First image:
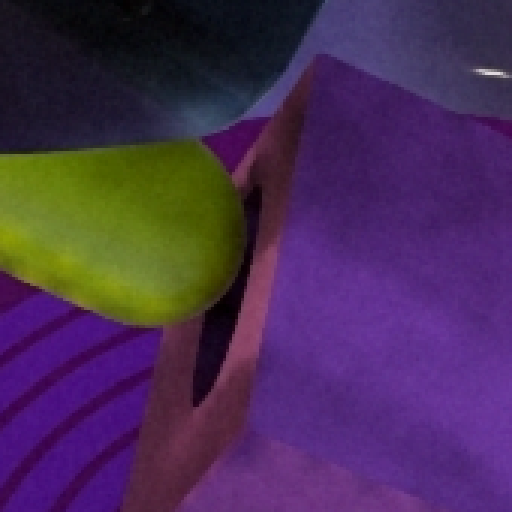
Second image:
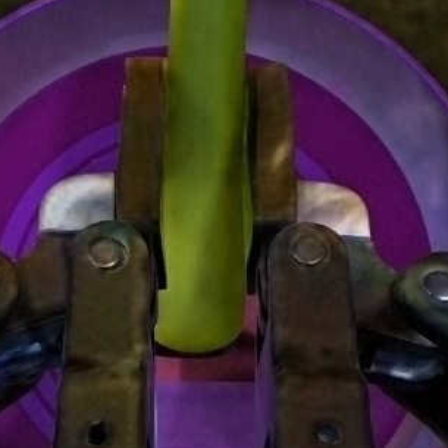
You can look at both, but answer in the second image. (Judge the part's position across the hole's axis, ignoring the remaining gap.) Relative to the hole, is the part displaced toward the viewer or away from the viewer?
Toward the viewer
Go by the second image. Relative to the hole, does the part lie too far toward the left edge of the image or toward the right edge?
It lies too far toward the right edge.
